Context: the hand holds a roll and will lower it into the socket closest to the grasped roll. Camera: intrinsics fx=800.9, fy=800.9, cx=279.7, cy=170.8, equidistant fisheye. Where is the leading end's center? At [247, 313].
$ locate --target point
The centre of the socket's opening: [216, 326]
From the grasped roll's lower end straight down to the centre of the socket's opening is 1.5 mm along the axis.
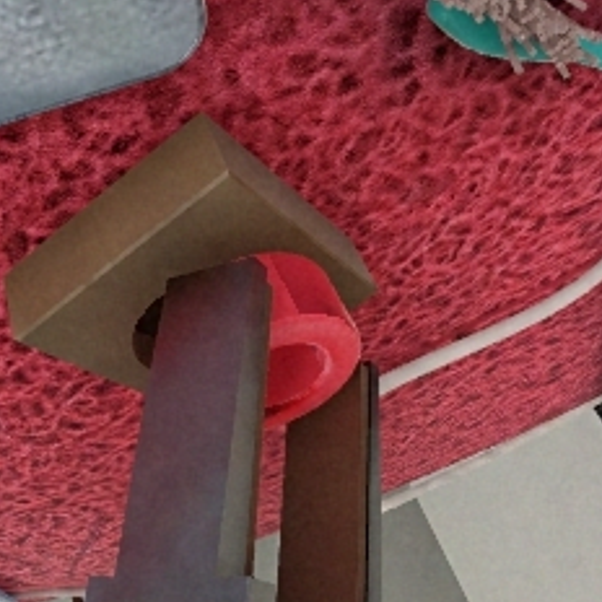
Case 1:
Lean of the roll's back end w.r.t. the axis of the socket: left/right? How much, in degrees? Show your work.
Leading end at [247, 313]
10 mm back along its center line: [267, 355]
If it were straight, that would be at [266, 358]
The difference has a component of 1.7 px right
At about 5.87 px/mm, that's 1.7 / 5.87 = 0.3 mm
Its back end leans asin(0.3 / 10) = 2° that way, so its leading end points left
So: right, 2°
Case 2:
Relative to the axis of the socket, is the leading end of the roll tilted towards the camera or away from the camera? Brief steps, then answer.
Leading end at [247, 313]
10 mm back along its center line: [267, 355]
If it were straight, that would be at [266, 358]
The difference has a component of 1.7 px towards the camera
At about 2.95 px/mm, that's 1.7 / 2.95 = 0.6 mm
Its back end leans asin(0.6 / 10) = 3° that way, so its leading end points away from the camera
So: away
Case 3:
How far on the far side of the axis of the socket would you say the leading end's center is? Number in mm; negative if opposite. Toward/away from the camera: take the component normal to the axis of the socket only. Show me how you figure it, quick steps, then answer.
Leading end at [247, 313], socket at [216, 326]
Gap along the axis ≈ 1.5 mm
Pushed straight in, it lands at [244, 307]
Its miss has a component of 7.4 px towards the camera
Scale that way ≈ 3.1 px/mm
Offset = 7.4 / 3.1 = 2.4 mm
So: -2.4
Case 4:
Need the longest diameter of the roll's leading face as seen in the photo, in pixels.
173 px
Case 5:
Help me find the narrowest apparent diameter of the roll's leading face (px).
105 px
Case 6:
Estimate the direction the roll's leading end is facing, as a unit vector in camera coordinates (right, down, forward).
[-0.36, -0.61, 0.71]
